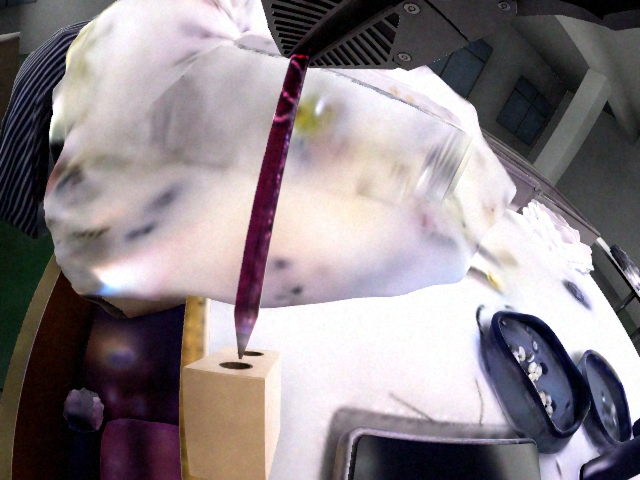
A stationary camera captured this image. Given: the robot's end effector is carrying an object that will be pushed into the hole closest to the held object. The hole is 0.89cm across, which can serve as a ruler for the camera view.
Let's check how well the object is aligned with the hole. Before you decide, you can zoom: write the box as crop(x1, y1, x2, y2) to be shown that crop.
crop(190, 280, 300, 390)
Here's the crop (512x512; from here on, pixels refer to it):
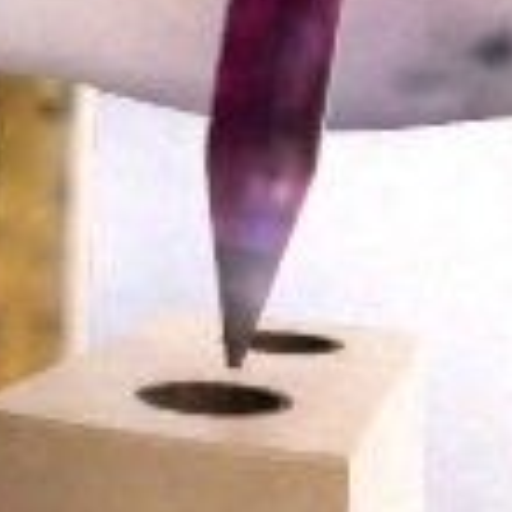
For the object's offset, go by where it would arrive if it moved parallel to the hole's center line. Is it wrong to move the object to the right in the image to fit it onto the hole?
Yes
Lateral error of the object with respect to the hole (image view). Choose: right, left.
Right
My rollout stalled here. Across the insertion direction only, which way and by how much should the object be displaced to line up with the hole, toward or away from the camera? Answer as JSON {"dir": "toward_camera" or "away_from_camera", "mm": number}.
{"dir": "toward_camera", "mm": 6}
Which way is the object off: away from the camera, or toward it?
away
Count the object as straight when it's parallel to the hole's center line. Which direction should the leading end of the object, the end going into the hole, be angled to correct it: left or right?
right
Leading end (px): [233, 367]
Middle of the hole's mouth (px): [215, 398]
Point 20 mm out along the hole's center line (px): [225, 99]
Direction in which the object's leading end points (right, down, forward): [-0.13, 0.97, -0.22]
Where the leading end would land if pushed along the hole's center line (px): [233, 381]
